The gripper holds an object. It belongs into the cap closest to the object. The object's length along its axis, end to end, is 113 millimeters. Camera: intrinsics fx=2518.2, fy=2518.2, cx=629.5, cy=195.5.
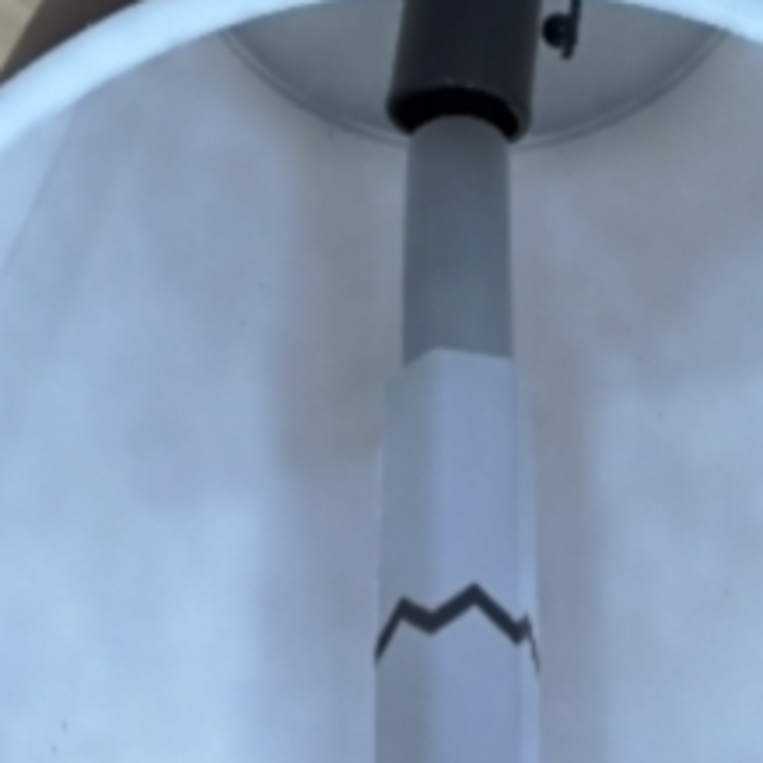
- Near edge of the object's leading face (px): x=460, y=115
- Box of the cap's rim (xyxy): [396, 90, 518, 146]
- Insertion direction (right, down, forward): [0.08, -0.90, 0.43]
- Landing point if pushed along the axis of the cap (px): x=461, y=122
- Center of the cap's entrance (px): x=457, y=119
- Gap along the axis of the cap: 0.0031 m
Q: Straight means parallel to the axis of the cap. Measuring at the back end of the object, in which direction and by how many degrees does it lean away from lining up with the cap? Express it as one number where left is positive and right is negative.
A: -5°
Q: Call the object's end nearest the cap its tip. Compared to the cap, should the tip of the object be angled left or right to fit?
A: Right.
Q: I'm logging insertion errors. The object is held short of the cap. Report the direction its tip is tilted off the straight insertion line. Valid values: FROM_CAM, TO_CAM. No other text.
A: FROM_CAM
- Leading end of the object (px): x=457, y=155
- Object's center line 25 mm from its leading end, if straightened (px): x=422, y=436
